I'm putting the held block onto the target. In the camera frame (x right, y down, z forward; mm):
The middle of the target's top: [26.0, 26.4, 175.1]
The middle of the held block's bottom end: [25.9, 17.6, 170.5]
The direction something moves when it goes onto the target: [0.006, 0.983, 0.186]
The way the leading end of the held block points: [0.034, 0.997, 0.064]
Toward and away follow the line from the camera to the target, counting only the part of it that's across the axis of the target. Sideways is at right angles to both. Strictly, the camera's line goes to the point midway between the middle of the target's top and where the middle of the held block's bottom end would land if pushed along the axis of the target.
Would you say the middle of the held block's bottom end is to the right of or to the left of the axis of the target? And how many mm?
right, 0.4 mm

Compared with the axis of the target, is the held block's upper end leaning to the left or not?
yes

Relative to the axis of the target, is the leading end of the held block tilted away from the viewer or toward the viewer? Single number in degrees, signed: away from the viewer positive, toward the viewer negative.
-7

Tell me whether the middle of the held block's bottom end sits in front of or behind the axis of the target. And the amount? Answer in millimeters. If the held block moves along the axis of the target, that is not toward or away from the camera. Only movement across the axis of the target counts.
in front, 2.8 mm
